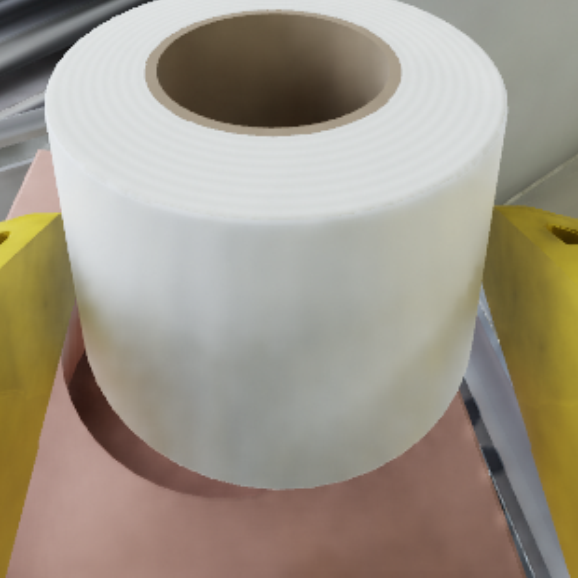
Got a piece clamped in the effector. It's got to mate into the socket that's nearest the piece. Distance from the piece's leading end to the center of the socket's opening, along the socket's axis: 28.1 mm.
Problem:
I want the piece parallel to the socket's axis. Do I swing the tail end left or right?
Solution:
Right
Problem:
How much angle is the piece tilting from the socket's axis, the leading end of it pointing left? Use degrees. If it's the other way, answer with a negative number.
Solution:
-7
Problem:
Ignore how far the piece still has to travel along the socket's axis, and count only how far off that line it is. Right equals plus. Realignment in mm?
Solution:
-9 mm
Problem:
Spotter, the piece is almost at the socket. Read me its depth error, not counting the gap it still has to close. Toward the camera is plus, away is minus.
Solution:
+13 mm
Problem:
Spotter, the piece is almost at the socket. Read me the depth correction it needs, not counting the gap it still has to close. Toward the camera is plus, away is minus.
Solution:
-13 mm
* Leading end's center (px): x=274, y=277
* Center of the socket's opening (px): x=221, y=318
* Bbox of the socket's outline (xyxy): [60, 207, 375, 498]
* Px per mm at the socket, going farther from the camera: 4.2
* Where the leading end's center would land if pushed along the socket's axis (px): x=257, y=388
